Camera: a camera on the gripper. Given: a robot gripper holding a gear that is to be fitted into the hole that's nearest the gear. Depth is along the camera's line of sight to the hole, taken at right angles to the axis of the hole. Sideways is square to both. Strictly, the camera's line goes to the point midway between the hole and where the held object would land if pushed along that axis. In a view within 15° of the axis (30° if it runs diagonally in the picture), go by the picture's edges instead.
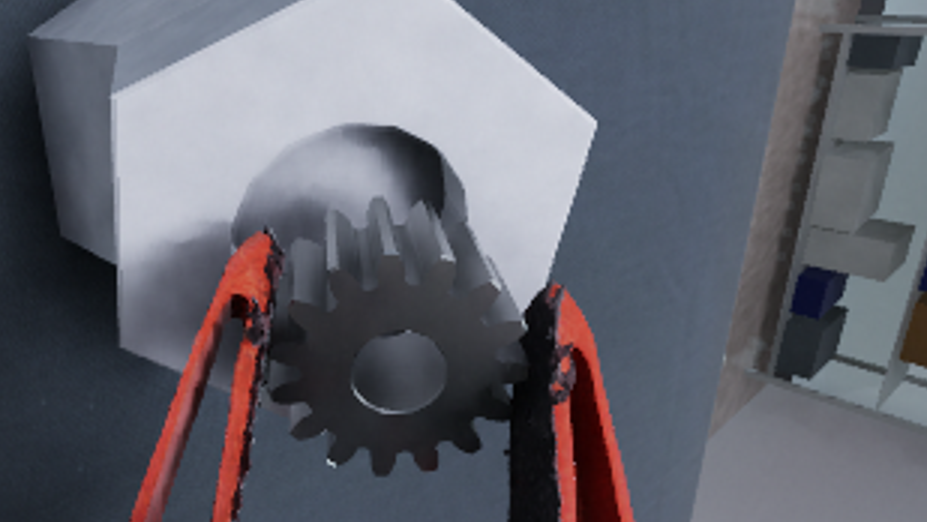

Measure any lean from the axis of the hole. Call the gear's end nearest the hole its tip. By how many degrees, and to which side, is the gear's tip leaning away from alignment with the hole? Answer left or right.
6 degrees, right
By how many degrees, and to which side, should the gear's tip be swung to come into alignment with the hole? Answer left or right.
6 degrees, left
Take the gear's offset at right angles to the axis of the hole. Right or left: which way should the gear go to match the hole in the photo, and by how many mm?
Left, 0.9 mm
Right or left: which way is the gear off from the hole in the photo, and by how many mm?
Right, 0.9 mm
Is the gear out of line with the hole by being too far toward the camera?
No
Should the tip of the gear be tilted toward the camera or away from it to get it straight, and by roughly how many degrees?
Toward the camera, 10°
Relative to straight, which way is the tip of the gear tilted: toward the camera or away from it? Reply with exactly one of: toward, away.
away
